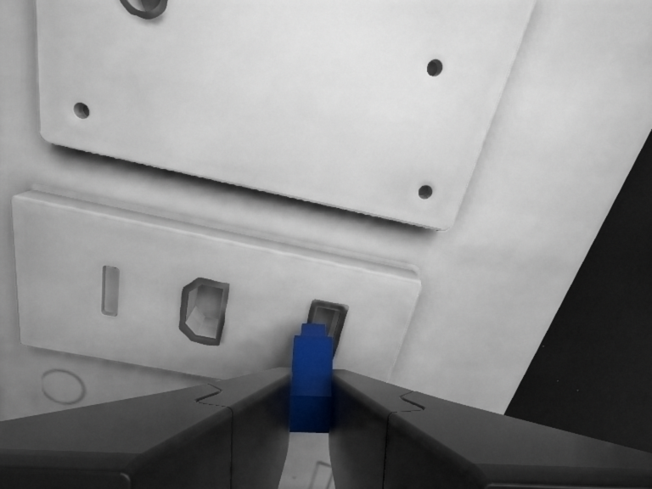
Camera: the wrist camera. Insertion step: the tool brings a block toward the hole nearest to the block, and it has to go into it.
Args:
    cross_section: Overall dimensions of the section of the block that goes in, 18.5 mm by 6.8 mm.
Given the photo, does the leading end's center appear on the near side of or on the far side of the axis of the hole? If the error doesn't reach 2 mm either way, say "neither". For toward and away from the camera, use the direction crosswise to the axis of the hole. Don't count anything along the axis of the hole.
neither

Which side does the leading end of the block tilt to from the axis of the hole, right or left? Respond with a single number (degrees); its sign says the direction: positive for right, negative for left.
0

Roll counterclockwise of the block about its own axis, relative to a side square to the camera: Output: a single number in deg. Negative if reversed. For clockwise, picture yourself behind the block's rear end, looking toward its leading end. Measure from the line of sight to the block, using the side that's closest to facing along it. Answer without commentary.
0

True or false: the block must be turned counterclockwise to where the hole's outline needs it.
False

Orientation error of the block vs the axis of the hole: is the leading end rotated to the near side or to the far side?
Far side

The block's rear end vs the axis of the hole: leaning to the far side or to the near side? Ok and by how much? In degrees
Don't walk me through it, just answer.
6° to the near side
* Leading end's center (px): (312, 352)
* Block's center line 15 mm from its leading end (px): (311, 384)
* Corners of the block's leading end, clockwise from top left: (301, 323), (325, 324), (322, 380), (300, 379)
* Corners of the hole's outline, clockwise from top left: (317, 306), (341, 311), (326, 362), (303, 358)
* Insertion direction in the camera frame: [-0.01, -0.36, 0.93]
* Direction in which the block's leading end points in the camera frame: [-0.01, -0.26, 0.97]
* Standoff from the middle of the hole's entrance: 8 mm
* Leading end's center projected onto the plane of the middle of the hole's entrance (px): (313, 335)
